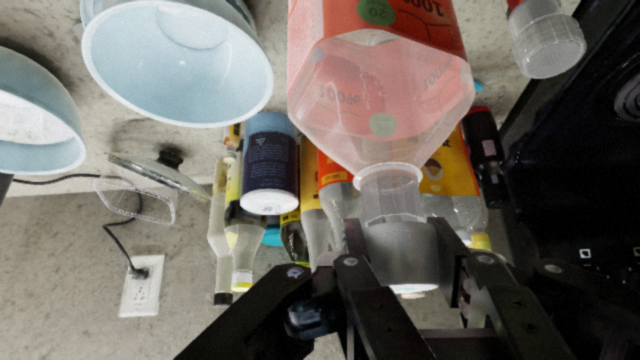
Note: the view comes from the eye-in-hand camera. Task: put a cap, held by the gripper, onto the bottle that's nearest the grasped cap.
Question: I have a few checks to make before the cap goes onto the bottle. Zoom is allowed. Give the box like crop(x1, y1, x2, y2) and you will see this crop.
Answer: crop(350, 160, 500, 310)
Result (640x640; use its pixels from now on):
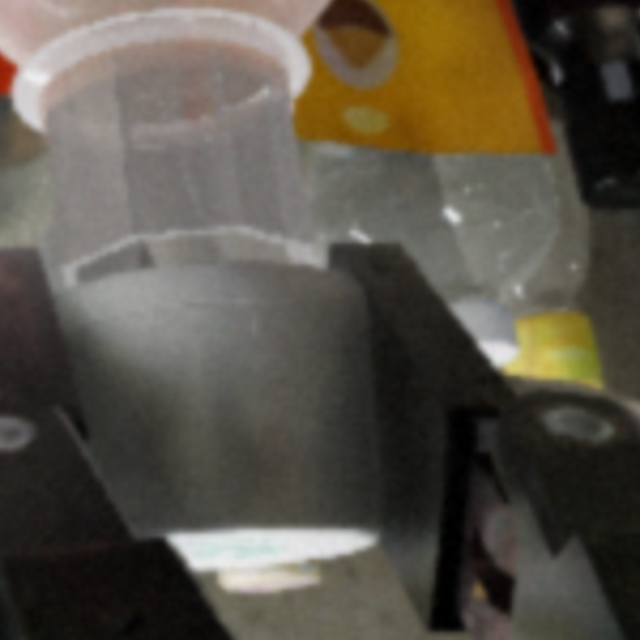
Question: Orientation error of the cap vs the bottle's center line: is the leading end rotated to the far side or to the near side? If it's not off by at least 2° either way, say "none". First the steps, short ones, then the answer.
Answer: Leading end at (195, 307)
20 mm back along its center line: (219, 513)
If it were straight, that would be at (222, 511)
The difference has a component of 2.2 px to the far side
At about 2.08 px/mm, that's 2.2 / 2.08 = 1.1 mm
Its tail end leans asin(1.1 / 20) = 3° that way, so its leading end points to the near side
So: near side
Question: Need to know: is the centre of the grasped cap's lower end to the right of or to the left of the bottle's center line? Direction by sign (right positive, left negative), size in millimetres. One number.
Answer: 0.6
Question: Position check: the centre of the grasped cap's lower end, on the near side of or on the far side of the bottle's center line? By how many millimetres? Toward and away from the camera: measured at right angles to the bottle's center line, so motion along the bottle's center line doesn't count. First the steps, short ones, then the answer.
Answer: Leading end at (195, 307), bottle at (185, 274)
Gap along the axis ≈ 5.7 mm
Pushed straight on, it lands at (188, 253)
Its miss has a component of 20.2 px to the near side
Scale that way ≈ 3.24 px/mm
Offset = 20.2 / 3.24 = 6.2 mm
So: 6.2 mm to the near side
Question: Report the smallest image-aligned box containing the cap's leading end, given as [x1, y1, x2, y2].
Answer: [32, 258, 364, 347]
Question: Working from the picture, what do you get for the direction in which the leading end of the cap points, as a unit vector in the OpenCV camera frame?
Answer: [-0.03, -0.92, 0.39]
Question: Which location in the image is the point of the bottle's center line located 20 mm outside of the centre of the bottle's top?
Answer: (209, 466)
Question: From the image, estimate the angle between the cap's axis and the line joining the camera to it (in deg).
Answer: 75
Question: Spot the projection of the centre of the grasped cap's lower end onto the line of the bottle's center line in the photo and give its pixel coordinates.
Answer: (191, 326)
